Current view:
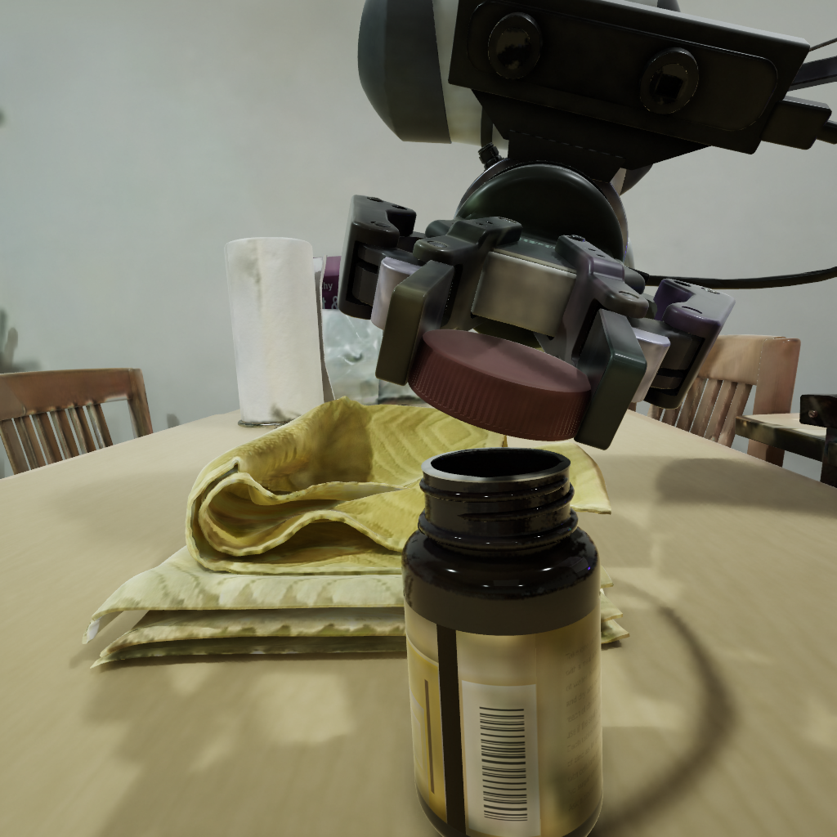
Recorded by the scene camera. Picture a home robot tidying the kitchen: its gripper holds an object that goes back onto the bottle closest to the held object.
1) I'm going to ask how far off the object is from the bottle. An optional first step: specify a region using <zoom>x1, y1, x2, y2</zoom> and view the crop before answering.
<zoom>380, 280, 630, 530</zoom>
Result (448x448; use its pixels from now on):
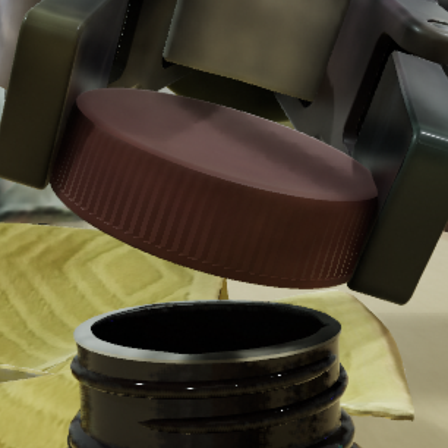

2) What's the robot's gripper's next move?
Tilt the object's top 19° to the left and 12° away from the viewer, pivoting on its leading end. Then slide it straight on.
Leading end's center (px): (203, 215)
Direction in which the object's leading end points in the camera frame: [-0.24, 0.90, 0.36]
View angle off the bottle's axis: 78°
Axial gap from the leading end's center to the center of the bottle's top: 14 mm
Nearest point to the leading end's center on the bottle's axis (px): (200, 215)
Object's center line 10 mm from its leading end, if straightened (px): (200, 138)
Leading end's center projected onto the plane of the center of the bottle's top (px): (207, 324)
